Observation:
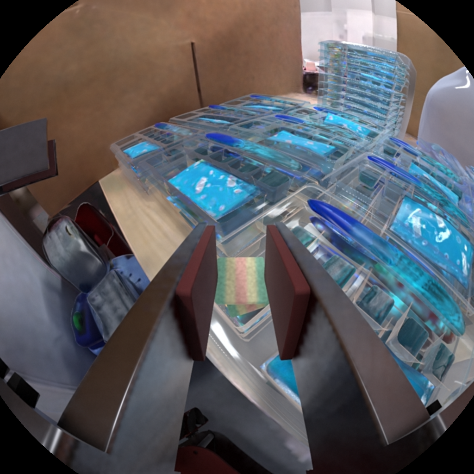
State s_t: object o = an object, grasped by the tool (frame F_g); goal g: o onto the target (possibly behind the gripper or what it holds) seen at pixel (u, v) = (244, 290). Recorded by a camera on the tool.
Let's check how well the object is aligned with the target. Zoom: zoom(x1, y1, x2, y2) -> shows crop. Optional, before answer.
zoom(180, 240, 300, 360)
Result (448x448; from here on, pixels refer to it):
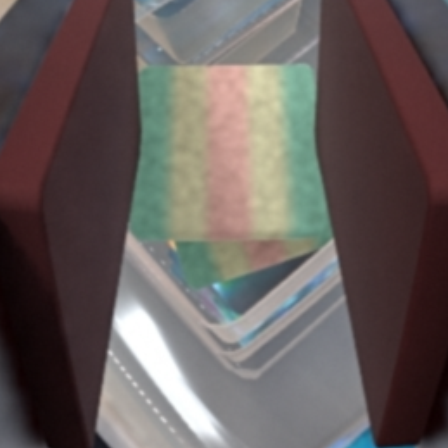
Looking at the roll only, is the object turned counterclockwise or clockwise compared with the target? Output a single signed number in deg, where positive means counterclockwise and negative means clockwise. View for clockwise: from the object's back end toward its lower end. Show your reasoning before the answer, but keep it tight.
Across its lower end, its midline runs from [136, 154] to [319, 152]
Matched to the target, that would run from [138, 178] to [313, 129]
So it's rolled about 17° clockwise
So: -17
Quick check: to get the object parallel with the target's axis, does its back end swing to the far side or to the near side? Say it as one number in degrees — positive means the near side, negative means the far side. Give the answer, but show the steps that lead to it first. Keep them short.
If it were straight, the object would be seen about 28° from end-on
It's seen about 29° from end-on
Its back end leans 29 - 28 = 1° to the far side, so its lower end points to the near side
So: 1
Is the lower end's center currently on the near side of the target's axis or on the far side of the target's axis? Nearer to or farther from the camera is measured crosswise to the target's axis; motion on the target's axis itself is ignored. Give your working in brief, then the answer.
Lower end at [227, 154], target at [241, 186]
Gap along the axis ≈ 12.5 mm
Pushed straight on, it lands at [236, 199]
Its miss has a component of 11.4 px to the near side
Scale that way ≈ 7.0 px/mm
Offset = 11.4 / 7.0 = 1.6 mm
So: Near side
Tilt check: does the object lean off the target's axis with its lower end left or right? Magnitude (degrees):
Left, 5°
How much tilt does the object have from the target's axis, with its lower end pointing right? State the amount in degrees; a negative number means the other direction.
-5
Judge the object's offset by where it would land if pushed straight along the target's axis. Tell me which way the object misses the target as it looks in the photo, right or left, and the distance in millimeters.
Left, 0.9 millimeters
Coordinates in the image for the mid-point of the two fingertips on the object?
[227, 48]
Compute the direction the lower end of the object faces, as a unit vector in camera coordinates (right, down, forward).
[0.01, 0.66, 0.75]
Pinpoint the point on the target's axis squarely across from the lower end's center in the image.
[233, 140]
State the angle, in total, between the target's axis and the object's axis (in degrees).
5°
